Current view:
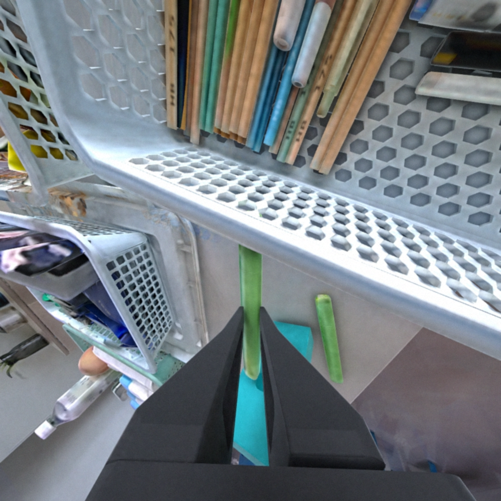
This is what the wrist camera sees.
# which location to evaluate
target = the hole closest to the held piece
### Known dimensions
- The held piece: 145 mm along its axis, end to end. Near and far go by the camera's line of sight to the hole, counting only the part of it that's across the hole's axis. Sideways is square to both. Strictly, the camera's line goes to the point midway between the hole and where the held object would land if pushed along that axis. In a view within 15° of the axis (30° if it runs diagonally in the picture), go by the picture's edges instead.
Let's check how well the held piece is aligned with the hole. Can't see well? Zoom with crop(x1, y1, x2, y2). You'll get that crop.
crop(200, 320, 300, 420)
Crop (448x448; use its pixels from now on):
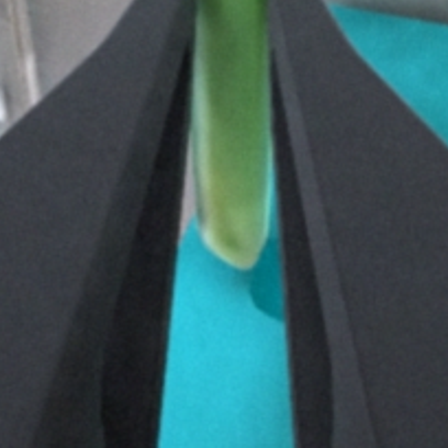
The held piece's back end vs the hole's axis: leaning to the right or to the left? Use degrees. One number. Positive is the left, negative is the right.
-16
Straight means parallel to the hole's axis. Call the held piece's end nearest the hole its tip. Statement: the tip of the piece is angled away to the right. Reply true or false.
false
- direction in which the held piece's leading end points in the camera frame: [0.01, 0.94, 0.34]
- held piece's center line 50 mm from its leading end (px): [230, 57]
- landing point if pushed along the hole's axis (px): [257, 294]
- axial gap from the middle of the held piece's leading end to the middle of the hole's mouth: 1.8 cm
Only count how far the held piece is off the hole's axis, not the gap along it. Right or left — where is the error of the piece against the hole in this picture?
Left
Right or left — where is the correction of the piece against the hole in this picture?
Right
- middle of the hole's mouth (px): [295, 281]
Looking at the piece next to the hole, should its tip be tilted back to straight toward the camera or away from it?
Its tip should be tilted back toward the camera.
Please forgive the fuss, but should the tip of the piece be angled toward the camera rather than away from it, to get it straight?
Yes
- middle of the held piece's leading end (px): [232, 241]
